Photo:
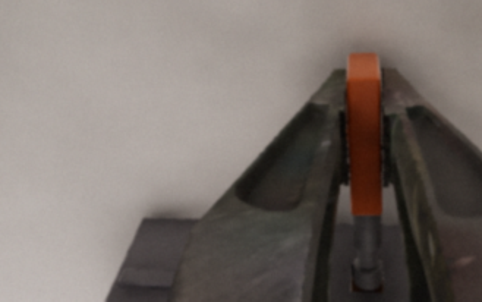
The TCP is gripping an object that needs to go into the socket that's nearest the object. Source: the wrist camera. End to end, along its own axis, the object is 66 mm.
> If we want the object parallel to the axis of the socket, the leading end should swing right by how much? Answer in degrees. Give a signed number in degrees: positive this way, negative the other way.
-1
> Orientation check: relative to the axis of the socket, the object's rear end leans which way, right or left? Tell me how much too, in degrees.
1 deg left
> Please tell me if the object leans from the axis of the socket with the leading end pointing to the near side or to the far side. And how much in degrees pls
12 deg to the near side
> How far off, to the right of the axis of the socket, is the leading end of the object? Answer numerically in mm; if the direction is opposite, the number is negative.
+0.4
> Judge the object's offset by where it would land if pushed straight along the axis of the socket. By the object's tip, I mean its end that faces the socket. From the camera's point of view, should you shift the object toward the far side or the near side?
The far side
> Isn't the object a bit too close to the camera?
Yes
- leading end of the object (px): (368, 281)
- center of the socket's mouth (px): (367, 278)
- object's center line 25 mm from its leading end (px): (366, 206)
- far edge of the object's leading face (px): (368, 272)
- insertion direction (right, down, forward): [0.05, 0.86, 0.51]
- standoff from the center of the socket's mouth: 3.7 mm
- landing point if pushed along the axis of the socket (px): (368, 290)
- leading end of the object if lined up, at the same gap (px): (367, 269)
